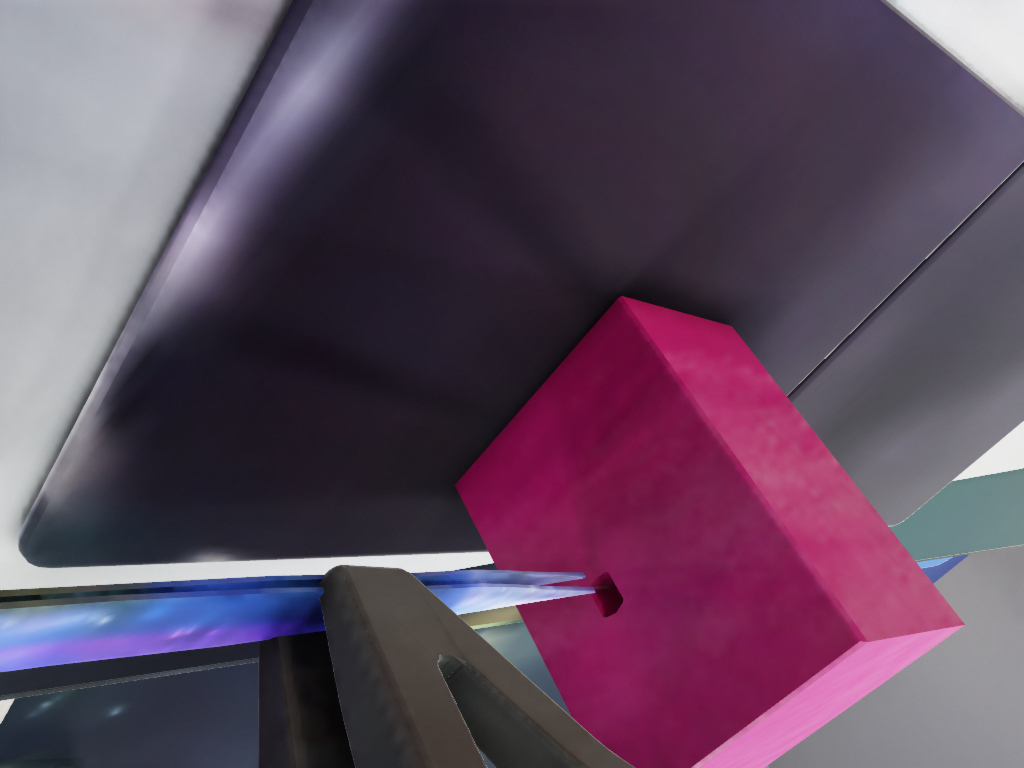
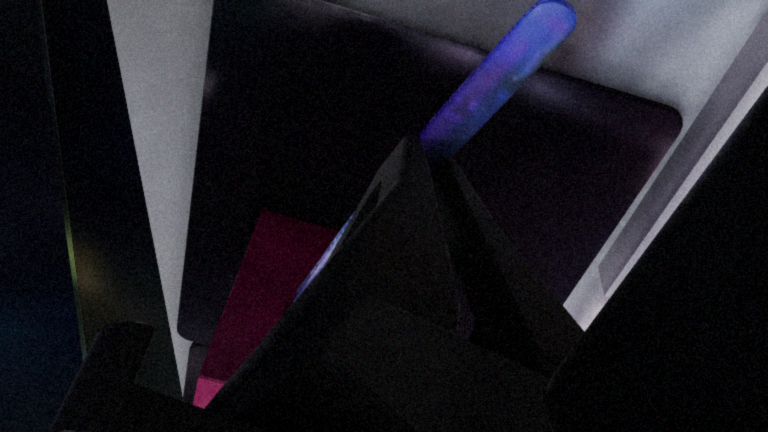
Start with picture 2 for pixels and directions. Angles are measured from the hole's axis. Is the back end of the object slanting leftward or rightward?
It slants rightward.
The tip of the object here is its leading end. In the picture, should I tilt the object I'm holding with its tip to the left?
No
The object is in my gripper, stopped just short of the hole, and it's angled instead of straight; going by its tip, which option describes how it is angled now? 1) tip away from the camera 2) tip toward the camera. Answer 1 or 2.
1
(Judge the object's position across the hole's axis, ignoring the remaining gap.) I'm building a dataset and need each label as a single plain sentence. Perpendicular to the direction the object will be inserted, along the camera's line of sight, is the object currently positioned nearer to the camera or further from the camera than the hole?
It is positioned further from the camera.
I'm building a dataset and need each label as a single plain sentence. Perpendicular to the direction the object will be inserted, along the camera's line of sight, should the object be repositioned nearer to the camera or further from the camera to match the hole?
It should be repositioned nearer to the camera.
